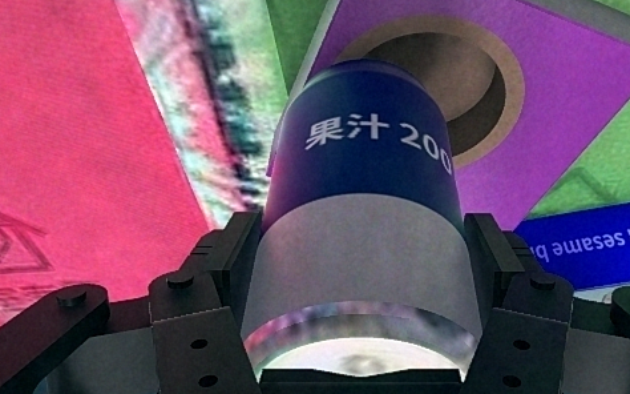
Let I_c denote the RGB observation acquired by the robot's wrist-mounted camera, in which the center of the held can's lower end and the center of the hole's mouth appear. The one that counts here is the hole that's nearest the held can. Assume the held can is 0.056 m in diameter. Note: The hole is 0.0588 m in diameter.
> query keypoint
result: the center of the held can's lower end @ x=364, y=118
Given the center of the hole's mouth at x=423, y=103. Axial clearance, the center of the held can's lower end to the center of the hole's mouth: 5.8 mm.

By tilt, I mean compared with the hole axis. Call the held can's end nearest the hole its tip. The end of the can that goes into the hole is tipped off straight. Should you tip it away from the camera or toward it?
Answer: toward
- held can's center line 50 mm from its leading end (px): x=363, y=224
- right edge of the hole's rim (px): x=505, y=99
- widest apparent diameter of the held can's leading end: 138 px
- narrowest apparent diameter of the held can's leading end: 111 px
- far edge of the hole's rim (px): x=423, y=162
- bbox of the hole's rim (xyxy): [342, 32, 505, 162]
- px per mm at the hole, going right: 2.8
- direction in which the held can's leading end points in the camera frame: [-0.01, -0.61, 0.79]
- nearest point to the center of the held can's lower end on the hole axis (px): x=424, y=113
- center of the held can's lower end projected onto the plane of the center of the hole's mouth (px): x=364, y=108
